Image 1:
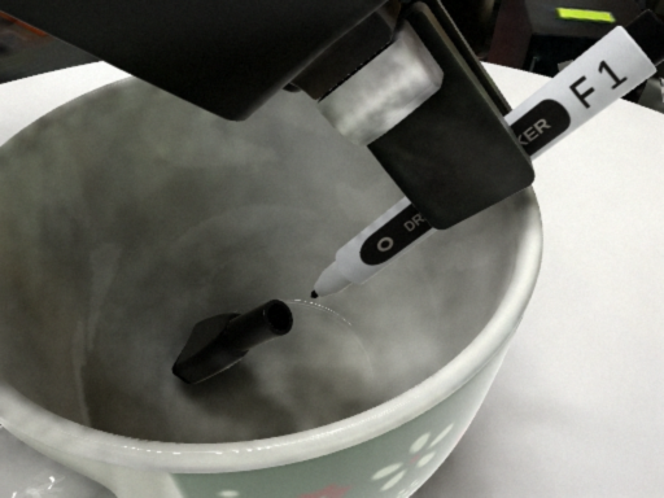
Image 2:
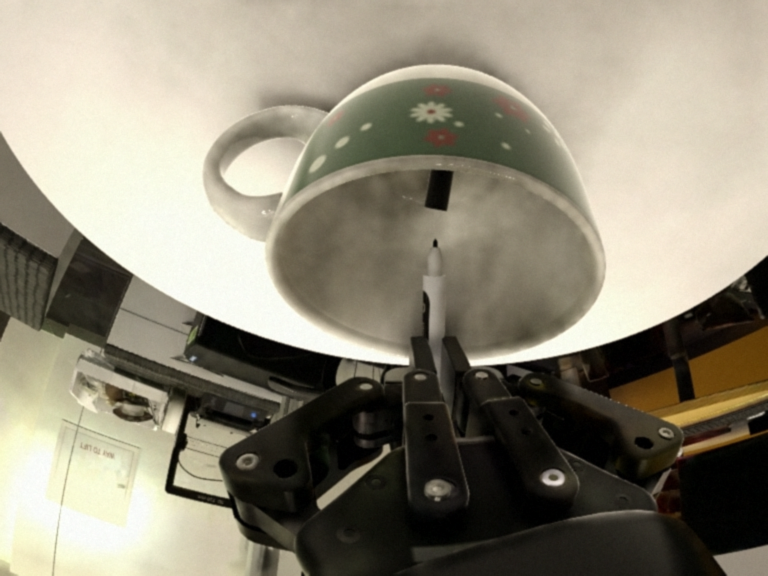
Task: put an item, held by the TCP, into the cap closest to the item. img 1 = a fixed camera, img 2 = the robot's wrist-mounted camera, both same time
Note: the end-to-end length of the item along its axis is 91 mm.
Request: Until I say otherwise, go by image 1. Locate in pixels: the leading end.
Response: (310, 297)
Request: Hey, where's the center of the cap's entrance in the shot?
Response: (278, 316)
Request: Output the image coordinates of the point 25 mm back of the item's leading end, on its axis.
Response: (377, 246)
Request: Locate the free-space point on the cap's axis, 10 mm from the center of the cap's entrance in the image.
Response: (302, 306)
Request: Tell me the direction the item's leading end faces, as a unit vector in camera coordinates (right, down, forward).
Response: [-0.64, 0.52, 0.56]
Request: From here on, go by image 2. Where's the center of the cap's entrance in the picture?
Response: (435, 209)
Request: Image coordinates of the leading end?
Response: (435, 238)
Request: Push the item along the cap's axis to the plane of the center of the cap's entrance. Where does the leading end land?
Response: (440, 210)
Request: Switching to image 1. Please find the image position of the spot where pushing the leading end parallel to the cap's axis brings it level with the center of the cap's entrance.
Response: (281, 310)
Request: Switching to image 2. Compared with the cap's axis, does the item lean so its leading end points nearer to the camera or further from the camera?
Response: Further
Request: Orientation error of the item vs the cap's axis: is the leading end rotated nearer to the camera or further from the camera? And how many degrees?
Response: Further, 4°
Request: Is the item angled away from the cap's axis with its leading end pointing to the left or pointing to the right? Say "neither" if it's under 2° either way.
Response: Left
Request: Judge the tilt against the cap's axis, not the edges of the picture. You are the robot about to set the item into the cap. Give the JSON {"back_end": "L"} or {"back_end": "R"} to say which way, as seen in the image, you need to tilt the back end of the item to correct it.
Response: {"back_end": "L"}
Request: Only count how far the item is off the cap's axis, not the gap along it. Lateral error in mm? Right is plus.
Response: 2.2 mm
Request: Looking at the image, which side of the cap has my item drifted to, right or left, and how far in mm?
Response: Right, 2.2 mm
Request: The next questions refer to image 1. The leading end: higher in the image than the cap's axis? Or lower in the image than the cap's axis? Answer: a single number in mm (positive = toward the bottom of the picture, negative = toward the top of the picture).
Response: -1.2
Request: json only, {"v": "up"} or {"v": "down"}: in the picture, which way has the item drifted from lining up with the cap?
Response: {"v": "up"}
